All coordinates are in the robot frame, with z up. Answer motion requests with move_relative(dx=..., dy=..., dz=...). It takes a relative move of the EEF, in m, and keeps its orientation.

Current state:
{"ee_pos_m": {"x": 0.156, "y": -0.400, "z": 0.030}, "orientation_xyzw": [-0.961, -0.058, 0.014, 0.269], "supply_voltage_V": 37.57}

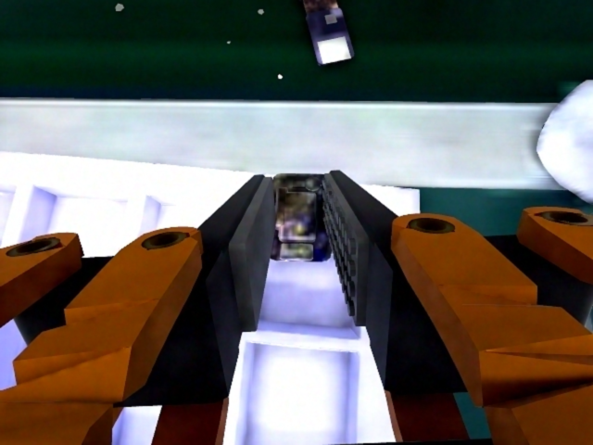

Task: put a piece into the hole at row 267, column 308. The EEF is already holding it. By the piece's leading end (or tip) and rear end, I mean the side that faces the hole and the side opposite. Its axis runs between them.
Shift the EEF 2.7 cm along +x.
move_relative(dx=0.027, dy=0.000, dz=0.000)
